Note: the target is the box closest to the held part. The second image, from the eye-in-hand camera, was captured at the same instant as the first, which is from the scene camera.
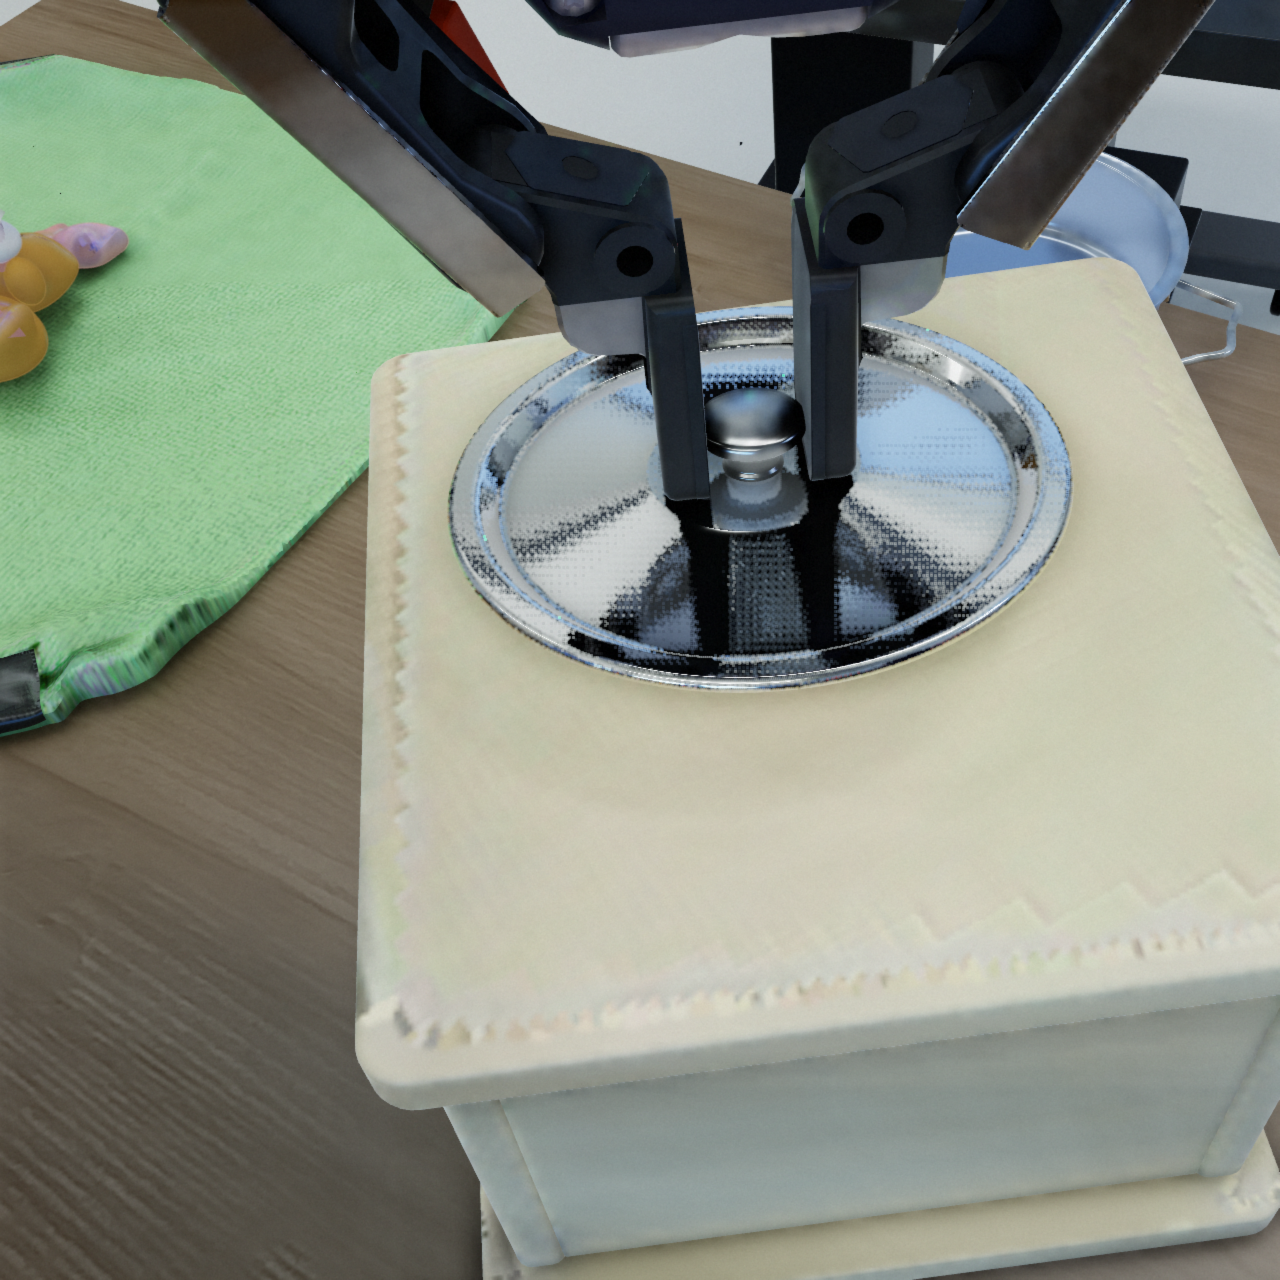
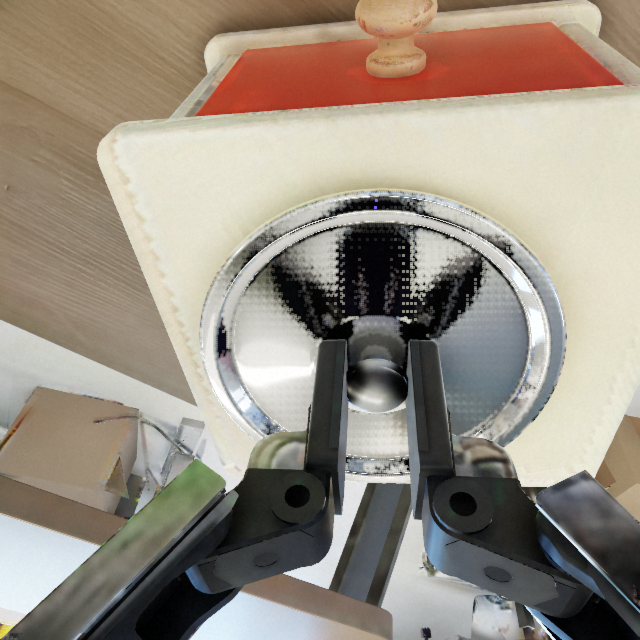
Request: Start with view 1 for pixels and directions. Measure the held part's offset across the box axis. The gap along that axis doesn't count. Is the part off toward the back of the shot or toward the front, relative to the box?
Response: Toward the back

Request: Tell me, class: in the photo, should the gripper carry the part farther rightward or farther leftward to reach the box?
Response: It should carry it farther rightward.

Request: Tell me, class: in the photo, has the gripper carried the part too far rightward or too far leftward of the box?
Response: It has carried it too far leftward.

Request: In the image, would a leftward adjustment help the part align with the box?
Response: No

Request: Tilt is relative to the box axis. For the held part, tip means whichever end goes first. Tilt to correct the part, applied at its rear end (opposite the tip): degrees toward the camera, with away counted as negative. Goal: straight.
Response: 8°

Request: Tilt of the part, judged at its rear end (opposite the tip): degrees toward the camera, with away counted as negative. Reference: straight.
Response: -8°
